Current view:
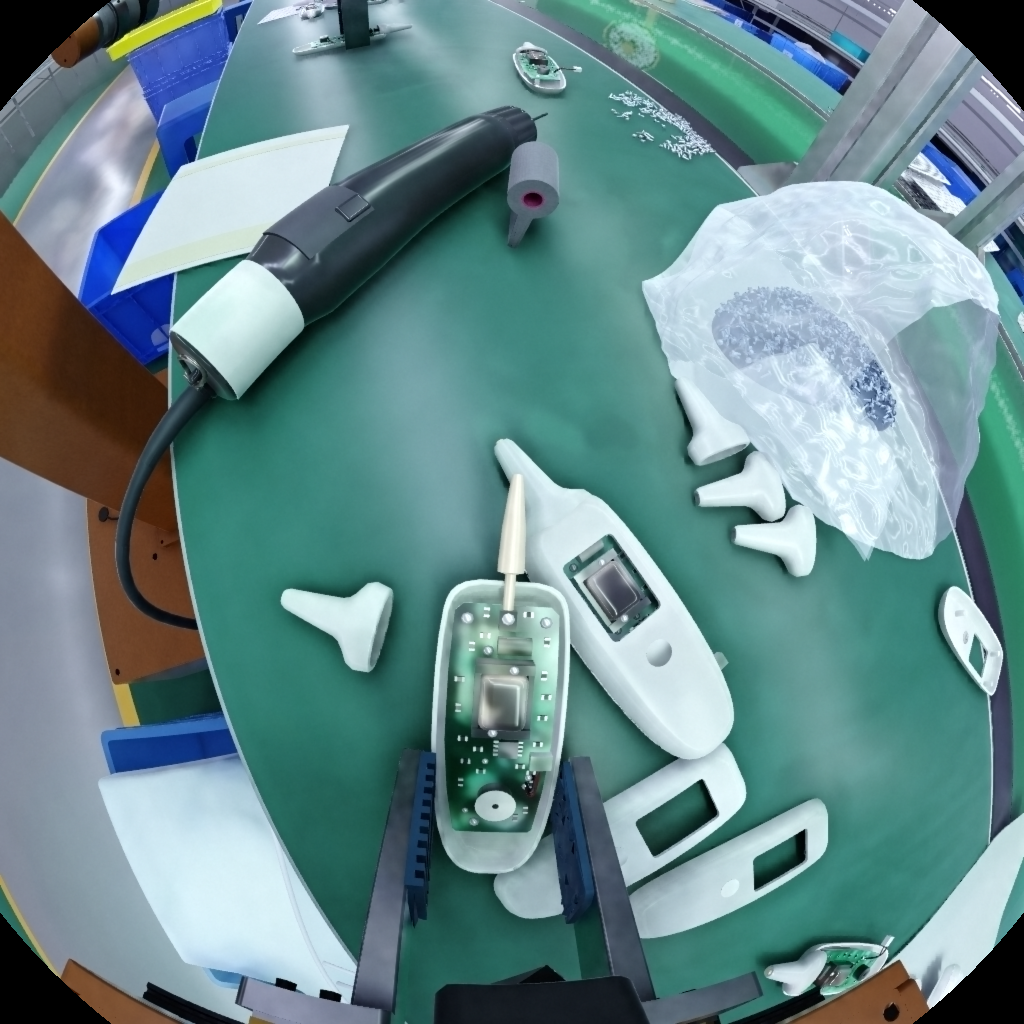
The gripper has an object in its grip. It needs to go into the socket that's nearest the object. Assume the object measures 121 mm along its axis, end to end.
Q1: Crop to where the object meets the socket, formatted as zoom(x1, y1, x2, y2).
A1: zoom(210, 100, 780, 670)
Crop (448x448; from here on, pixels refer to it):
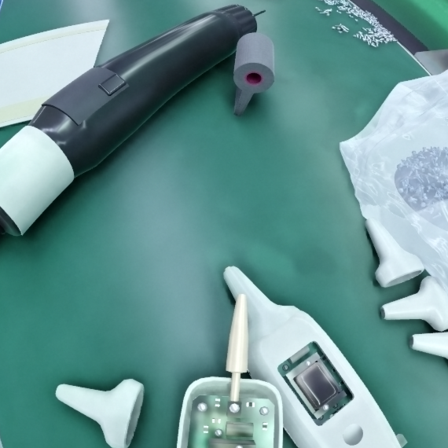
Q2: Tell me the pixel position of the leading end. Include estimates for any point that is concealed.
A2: x=241, y=294
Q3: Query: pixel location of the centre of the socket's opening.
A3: x=253, y=78
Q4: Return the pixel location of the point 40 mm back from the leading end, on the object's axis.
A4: x=233, y=418
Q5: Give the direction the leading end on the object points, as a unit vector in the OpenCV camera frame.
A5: [0.07, -0.99, 0.07]
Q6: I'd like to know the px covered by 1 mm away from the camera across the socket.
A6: 1.5
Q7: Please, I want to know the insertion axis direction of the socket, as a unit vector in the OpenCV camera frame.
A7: [0.05, -0.97, 0.25]
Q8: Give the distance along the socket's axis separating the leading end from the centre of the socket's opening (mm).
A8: 118 mm
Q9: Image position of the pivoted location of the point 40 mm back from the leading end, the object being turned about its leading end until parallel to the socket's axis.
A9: x=234, y=421
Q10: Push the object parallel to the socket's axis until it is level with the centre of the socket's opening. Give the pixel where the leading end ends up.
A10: x=253, y=72
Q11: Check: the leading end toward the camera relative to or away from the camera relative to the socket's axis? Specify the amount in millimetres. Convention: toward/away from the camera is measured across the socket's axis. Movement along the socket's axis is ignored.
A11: toward, 4 mm
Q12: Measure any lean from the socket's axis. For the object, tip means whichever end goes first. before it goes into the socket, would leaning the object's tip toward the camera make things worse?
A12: yes
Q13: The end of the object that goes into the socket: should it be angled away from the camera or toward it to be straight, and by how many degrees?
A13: Away from the camera, 11°
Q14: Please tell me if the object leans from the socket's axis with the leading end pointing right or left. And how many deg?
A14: right, 1 degree
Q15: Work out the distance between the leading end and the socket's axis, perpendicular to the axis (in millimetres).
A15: 4 mm
